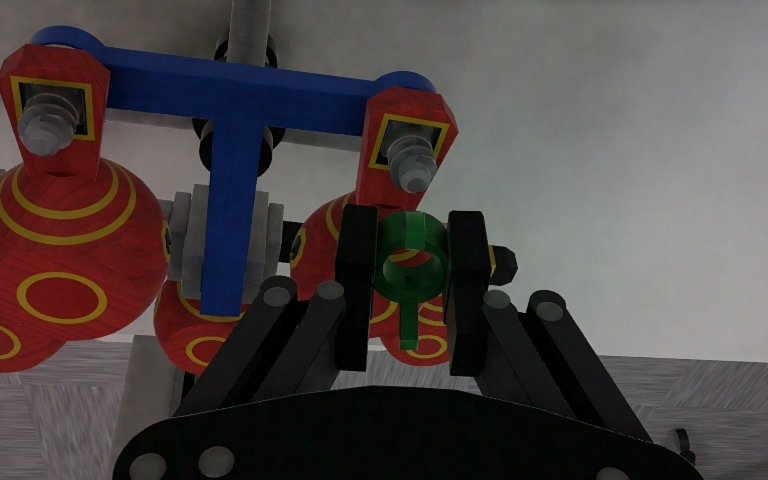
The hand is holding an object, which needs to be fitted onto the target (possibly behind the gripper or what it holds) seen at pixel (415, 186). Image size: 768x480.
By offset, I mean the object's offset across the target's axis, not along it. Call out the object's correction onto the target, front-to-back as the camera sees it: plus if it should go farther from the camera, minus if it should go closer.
-6.9 mm
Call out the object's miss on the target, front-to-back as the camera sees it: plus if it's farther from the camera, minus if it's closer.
+6.9 mm
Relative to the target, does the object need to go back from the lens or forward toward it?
Forward toward the lens, 6.9 mm.
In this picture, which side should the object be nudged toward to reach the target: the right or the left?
It should be nudged toward the right.
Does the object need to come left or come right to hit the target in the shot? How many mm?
Right, 3.1 mm
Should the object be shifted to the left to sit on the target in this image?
No
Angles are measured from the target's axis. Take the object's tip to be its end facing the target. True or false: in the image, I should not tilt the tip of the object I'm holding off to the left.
False
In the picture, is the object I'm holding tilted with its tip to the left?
No
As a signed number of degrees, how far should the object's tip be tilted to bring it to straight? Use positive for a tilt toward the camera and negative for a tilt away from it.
+9°
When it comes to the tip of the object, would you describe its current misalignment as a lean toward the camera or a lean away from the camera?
Away
